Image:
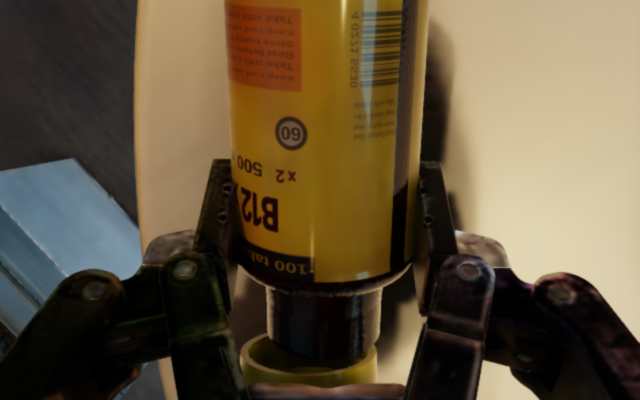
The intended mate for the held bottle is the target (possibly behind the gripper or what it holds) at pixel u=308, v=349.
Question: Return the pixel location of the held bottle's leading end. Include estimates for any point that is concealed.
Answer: (323,327)
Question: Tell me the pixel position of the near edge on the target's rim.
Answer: (308,373)
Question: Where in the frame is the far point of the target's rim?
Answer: (309,329)
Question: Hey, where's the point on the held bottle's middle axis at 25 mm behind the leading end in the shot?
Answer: (324,250)
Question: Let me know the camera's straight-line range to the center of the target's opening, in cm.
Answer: 19.8 cm
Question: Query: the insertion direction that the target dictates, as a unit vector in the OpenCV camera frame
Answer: [0.01, 0.99, 0.13]
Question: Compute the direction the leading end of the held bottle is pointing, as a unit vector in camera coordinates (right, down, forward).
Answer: [-0.01, 0.93, 0.36]
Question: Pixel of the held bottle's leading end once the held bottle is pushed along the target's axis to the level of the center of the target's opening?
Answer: (323,350)
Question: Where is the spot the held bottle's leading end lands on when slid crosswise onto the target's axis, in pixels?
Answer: (308,326)
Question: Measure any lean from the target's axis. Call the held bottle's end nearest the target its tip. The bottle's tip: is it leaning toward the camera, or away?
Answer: away
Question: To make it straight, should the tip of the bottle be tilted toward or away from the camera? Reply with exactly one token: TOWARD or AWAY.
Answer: TOWARD
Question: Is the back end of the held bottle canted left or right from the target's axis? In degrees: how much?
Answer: 1 degree right
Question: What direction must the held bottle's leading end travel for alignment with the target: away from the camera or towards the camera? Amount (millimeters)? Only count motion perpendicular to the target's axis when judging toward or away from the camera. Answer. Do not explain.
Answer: 1 mm away
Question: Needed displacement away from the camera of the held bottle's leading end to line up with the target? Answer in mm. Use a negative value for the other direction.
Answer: 1
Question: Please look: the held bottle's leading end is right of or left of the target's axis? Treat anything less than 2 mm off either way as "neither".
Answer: right
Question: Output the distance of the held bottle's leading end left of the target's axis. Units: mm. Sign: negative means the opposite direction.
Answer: -4
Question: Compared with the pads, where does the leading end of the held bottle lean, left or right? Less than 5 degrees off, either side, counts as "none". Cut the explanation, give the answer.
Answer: none
